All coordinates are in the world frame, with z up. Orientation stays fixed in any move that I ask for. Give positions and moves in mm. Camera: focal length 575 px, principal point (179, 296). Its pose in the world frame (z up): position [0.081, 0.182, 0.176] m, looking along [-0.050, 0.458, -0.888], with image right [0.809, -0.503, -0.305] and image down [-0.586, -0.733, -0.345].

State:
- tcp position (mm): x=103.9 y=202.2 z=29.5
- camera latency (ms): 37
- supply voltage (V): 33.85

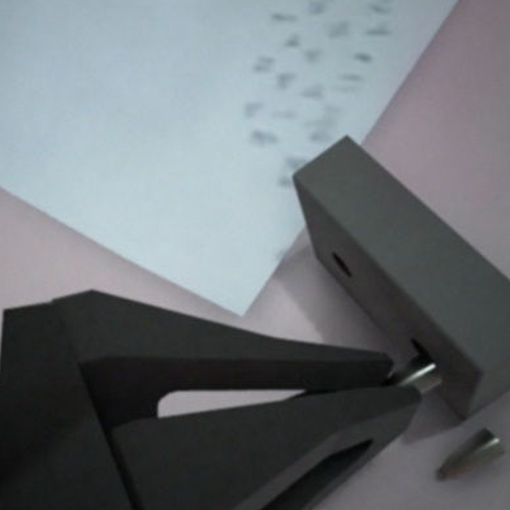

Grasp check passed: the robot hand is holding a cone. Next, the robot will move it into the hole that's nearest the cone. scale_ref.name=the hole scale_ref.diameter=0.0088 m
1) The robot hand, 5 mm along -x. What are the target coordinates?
x=98.9 y=202.2 z=29.5
